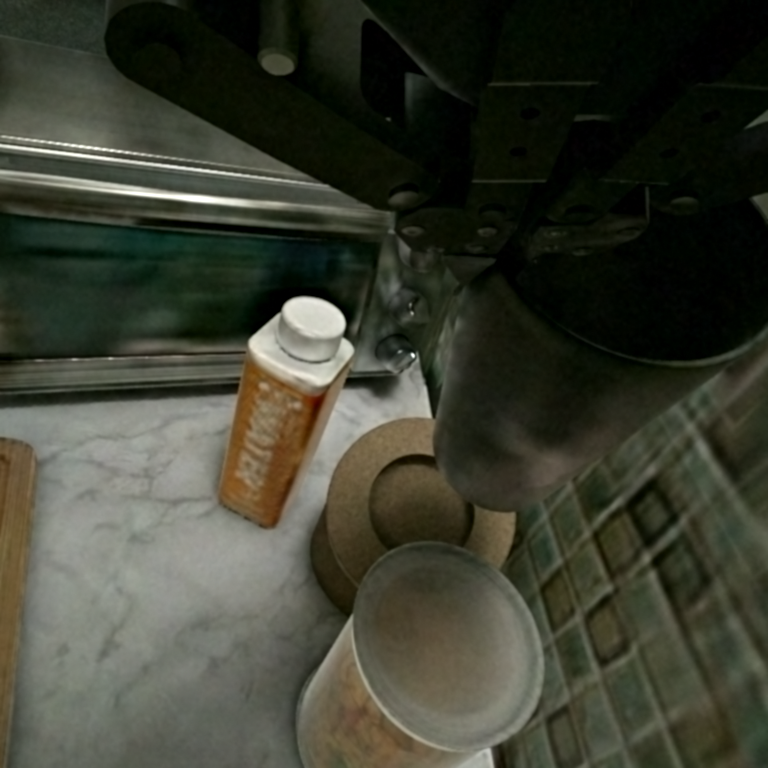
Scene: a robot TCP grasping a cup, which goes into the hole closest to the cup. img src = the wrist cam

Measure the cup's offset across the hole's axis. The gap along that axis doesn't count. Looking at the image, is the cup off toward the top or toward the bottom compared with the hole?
It's off toward the top of the image.

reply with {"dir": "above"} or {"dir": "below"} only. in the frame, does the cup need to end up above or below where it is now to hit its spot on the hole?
{"dir": "below"}

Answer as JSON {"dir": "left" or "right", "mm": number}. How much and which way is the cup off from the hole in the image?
{"dir": "right", "mm": 27.0}

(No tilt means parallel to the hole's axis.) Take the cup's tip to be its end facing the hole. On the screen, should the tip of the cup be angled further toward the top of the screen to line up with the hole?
Yes

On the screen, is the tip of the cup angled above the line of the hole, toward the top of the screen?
No

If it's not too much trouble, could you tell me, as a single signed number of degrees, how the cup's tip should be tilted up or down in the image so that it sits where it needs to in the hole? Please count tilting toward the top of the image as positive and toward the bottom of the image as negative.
+5°
